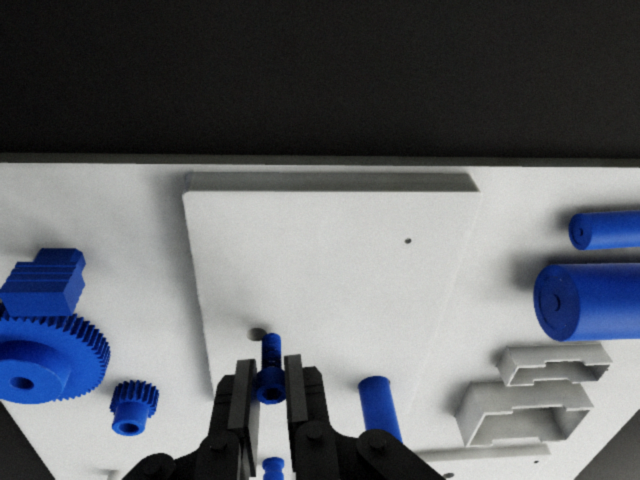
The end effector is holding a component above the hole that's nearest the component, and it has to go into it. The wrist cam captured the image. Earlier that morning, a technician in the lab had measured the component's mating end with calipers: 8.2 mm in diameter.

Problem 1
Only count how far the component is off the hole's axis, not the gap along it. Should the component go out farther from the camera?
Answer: Yes

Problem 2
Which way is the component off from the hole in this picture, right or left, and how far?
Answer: Right, 6.4 mm

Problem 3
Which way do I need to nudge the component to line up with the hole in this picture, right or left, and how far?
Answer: Left, 6.4 mm

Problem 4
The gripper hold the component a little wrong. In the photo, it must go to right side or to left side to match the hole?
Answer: Left side

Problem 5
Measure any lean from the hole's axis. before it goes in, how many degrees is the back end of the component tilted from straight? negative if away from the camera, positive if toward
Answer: +5°

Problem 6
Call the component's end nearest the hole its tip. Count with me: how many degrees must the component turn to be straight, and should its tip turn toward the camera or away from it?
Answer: 5 degrees, toward the camera.

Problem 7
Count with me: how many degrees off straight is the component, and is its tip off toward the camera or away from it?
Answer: 5 degrees, away from the camera.
